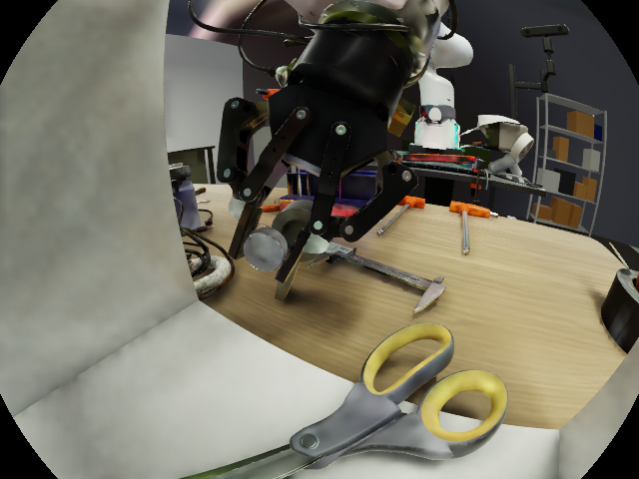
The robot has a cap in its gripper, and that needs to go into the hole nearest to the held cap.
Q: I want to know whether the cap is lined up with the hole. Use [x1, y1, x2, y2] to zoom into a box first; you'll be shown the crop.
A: [230, 180, 340, 290]
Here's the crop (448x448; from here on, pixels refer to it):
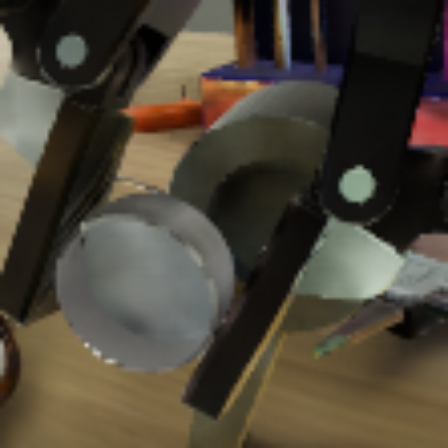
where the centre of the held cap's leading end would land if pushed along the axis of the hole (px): (218, 196)
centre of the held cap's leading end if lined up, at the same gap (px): (225, 306)
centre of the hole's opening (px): (275, 229)
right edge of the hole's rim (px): (346, 234)
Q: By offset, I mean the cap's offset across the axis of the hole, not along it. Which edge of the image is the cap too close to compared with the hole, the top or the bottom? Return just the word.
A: top
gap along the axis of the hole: 34 mm
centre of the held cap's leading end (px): (158, 267)
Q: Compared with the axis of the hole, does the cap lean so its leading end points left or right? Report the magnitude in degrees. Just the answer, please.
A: 0 degrees
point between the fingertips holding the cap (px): (118, 356)
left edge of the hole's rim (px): (206, 225)
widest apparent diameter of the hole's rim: 145 px
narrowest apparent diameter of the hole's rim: 129 px
